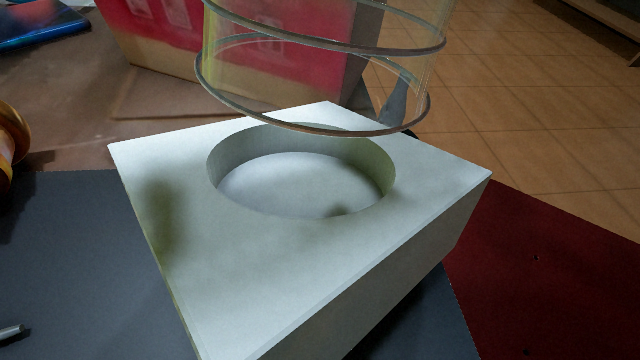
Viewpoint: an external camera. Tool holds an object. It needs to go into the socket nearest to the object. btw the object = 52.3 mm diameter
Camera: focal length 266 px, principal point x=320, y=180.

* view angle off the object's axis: 68.8°
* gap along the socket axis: 23.6 mm
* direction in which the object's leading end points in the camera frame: [-0.16, 0.73, 0.67]

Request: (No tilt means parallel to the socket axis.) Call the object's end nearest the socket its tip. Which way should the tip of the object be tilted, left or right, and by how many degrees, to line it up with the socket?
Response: Right, 5.1 degrees

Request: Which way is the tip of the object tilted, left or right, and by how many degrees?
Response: Left, 5.1 degrees

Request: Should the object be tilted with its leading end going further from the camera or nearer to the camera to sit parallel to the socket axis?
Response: nearer

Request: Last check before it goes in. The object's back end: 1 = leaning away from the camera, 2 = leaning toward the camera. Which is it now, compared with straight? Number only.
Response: 2
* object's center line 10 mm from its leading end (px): x=325, y=29
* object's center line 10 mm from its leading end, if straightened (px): x=320, y=27

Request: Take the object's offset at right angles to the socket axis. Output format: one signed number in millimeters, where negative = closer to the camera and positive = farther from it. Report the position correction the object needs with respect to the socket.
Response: 3.7

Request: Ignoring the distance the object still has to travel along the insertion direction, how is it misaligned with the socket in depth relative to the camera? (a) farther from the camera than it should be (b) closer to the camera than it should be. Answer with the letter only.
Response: b
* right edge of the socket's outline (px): x=393, y=162
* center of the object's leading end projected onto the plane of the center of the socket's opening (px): x=311, y=163
